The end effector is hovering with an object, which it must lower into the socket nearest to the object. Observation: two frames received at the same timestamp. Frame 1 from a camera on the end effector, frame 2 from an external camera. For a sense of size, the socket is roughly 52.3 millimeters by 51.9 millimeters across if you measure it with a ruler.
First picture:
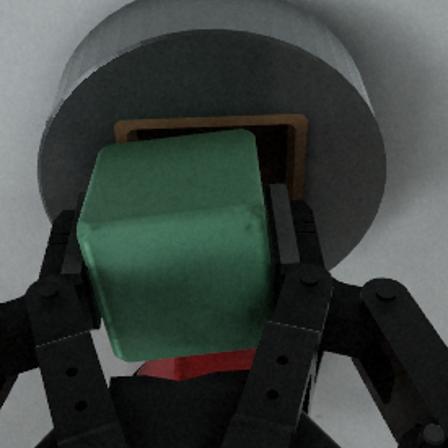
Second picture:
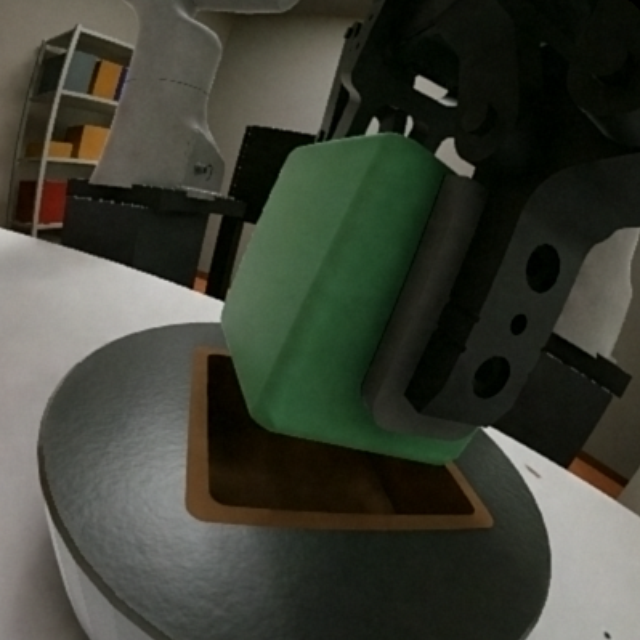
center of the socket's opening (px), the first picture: (215,194)
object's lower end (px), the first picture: (188,201)
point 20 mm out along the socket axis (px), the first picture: (216,234)
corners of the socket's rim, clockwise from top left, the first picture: (125,129), (296,123), (290,248), (145,254)
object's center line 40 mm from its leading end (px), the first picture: (184,275)
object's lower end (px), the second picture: (326,388)
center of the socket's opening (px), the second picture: (329,423)
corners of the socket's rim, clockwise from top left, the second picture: (207,352), (385,385), (479,514), (209,504)
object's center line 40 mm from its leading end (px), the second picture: (411,229)
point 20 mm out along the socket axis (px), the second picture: (363,338)
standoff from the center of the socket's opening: 3.7 mm
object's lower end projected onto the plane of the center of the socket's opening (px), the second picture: (321,402)
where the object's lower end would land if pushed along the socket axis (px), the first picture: (188,194)
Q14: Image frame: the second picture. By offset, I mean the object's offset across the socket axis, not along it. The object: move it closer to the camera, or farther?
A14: Closer
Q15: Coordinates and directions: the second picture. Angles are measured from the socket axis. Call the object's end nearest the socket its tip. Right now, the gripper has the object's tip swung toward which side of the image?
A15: Left
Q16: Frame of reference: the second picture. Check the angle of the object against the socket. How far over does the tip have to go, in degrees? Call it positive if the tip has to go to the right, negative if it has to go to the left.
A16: +7°
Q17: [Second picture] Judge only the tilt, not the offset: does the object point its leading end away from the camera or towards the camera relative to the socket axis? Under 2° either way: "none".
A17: towards
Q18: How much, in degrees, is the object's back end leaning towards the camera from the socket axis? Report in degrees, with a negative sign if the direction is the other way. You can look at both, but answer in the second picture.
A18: -4
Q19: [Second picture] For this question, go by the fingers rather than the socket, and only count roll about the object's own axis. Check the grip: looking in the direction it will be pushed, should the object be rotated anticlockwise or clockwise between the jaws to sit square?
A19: It should be rotated clockwise between the jaws.
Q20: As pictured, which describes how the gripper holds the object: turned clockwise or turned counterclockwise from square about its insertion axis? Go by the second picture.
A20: It's held turned counterclockwise from square.
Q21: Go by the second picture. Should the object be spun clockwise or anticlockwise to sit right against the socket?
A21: clockwise
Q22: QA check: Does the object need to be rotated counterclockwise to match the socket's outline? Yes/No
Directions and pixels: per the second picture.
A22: No
